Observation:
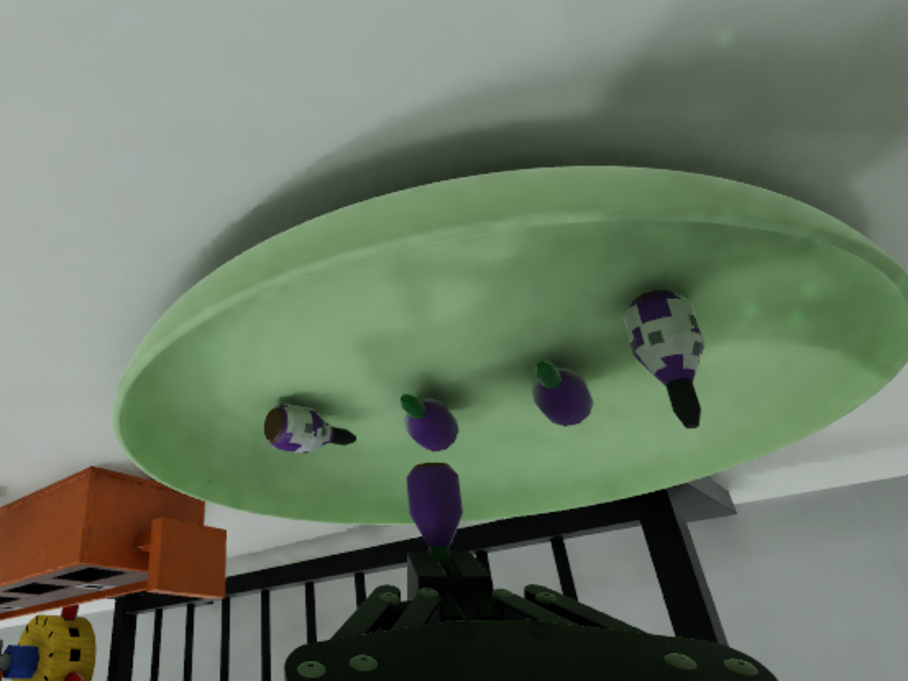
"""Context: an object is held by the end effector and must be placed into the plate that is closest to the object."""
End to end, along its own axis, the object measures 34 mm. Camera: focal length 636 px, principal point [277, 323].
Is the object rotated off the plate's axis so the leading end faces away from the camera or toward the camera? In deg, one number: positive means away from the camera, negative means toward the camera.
-7
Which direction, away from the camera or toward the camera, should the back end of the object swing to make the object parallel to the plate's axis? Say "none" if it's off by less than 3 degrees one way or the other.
toward
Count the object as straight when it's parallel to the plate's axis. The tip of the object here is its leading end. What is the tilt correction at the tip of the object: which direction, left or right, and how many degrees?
Left, 3°
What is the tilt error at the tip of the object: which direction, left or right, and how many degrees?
Right, 3°
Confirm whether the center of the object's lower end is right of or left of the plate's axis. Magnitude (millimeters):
11.3 mm left
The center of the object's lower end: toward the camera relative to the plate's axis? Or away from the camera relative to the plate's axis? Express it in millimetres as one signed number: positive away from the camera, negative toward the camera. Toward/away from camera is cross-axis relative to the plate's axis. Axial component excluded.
12.4
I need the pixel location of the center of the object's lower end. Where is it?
[431, 465]
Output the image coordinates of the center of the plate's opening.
[468, 442]
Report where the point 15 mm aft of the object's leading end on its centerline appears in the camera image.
[436, 517]
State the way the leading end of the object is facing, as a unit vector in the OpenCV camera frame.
[-0.01, -0.92, 0.39]
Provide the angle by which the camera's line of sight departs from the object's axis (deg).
80
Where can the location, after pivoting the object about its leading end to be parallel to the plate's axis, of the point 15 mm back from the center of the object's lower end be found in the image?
[438, 516]
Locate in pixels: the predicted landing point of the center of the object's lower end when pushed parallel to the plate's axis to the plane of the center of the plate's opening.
[430, 460]
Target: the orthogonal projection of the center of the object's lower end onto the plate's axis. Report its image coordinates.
[469, 448]
